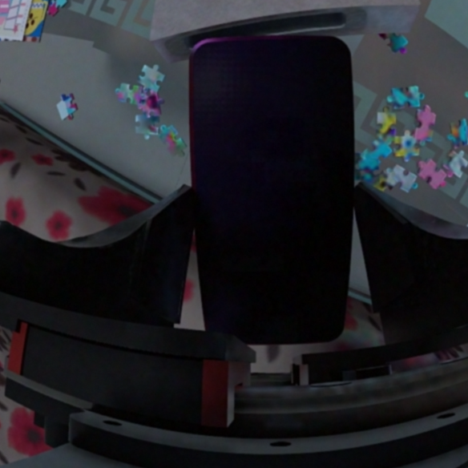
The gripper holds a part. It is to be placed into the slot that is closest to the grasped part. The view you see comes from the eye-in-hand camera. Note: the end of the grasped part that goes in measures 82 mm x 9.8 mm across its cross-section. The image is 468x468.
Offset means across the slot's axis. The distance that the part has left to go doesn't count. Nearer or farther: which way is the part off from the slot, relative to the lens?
Farther
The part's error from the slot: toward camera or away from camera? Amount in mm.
Away from camera, 1.3 mm.
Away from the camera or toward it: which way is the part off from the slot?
away
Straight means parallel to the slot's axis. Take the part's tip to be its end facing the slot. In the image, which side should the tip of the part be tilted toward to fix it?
Left
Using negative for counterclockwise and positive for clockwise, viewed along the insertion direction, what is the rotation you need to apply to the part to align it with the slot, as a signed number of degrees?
-7°
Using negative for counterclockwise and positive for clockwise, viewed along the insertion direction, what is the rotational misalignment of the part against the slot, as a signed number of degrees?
+7°
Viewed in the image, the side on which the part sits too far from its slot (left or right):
Right
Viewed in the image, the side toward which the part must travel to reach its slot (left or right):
Left
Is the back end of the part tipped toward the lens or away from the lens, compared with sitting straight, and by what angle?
Away from the lens, 19°
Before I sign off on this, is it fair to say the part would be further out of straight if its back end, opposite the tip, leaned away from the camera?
Yes
